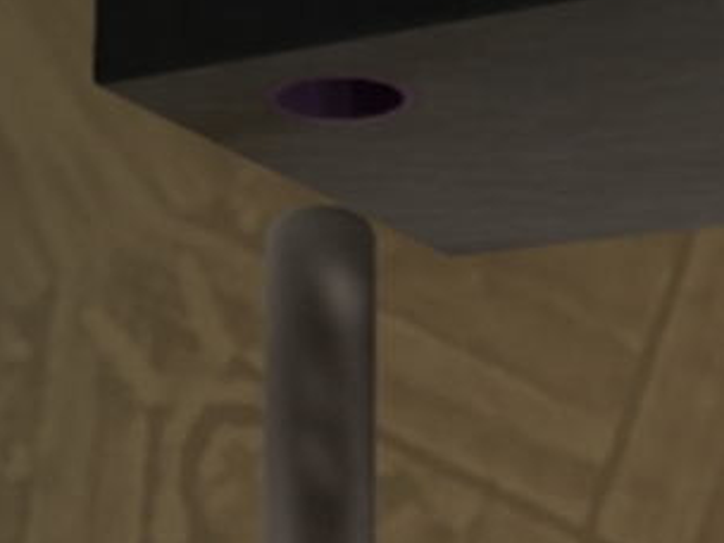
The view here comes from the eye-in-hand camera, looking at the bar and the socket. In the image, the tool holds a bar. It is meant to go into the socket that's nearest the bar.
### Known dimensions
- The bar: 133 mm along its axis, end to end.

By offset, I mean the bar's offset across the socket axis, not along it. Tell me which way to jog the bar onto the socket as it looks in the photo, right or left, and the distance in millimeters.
Right, 2.4 millimeters
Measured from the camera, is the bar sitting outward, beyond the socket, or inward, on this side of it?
Outward
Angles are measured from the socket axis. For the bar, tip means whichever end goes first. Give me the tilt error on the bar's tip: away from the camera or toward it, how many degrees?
Toward the camera, 7°
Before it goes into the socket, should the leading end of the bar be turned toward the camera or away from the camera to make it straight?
away
